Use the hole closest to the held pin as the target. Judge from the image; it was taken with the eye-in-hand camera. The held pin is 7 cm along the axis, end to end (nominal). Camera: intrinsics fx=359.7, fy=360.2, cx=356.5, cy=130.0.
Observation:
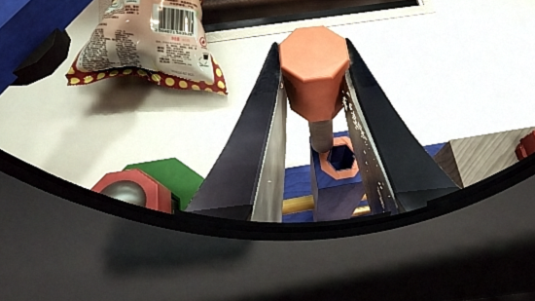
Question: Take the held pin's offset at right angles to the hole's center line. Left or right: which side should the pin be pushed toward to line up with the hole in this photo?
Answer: right
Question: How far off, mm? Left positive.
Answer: 9.1 mm
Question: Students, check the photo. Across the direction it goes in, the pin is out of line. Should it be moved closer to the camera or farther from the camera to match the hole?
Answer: Closer
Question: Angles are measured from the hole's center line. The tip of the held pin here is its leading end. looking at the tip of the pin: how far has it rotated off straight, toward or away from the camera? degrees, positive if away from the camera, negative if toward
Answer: -4°
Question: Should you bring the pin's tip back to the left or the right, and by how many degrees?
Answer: The left, 4°
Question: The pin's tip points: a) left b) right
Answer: b
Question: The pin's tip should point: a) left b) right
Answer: a
